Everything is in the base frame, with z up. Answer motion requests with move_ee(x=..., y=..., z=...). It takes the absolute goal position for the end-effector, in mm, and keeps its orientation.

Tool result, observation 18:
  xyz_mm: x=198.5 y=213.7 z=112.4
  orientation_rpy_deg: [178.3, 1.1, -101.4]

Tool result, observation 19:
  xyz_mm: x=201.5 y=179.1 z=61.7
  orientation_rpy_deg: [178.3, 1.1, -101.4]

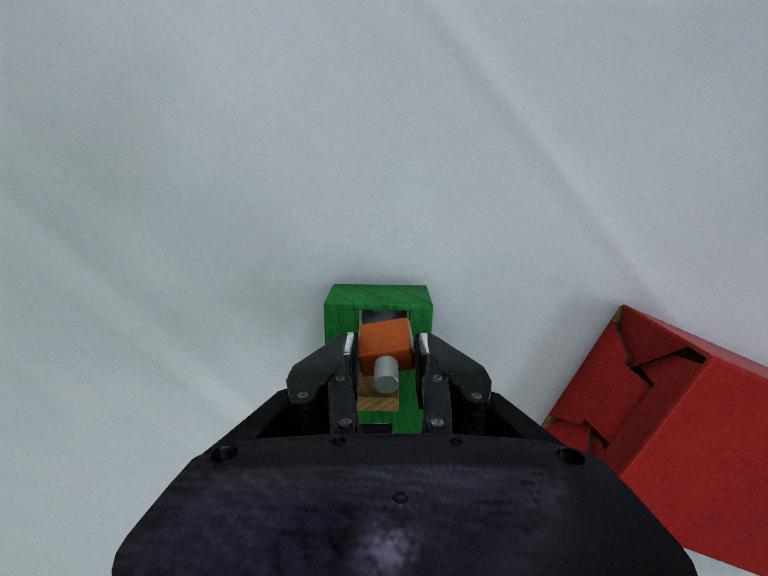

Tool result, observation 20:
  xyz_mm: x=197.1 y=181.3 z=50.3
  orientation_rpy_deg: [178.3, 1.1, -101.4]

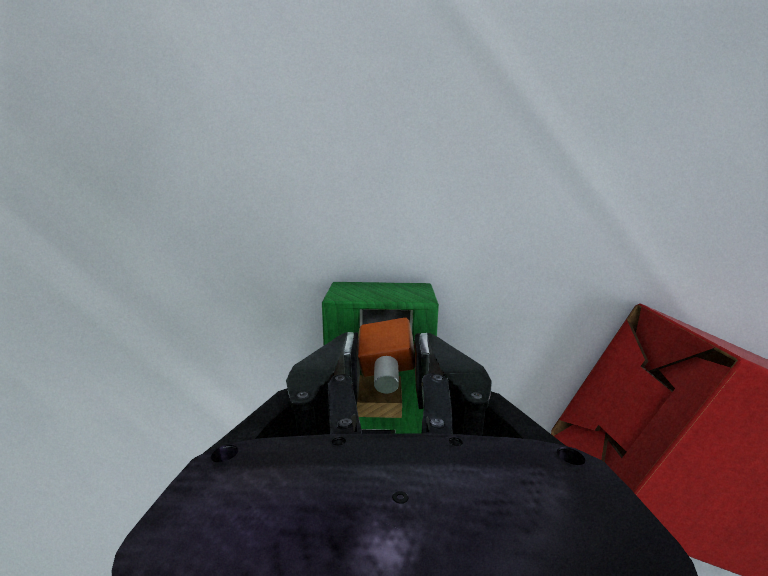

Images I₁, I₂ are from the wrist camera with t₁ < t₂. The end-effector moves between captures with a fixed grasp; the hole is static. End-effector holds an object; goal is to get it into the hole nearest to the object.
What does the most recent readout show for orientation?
[178.3, 1.1, -101.4]
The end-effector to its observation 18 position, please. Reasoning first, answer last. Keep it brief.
Now at x=197.1 y=181.3 z=50.3
Move by x=1.4 y=32.4 z=62.1
x: 197.1 + 1.4 = 198.5
y: 181.3 + 32.4 = 213.7
z: 50.3 + 62.1 = 112.4
Answer: move_ee(x=198.5, y=213.7, z=112.4)
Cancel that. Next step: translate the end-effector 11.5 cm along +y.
move_ee(x=197.1, y=296.3, z=50.3)
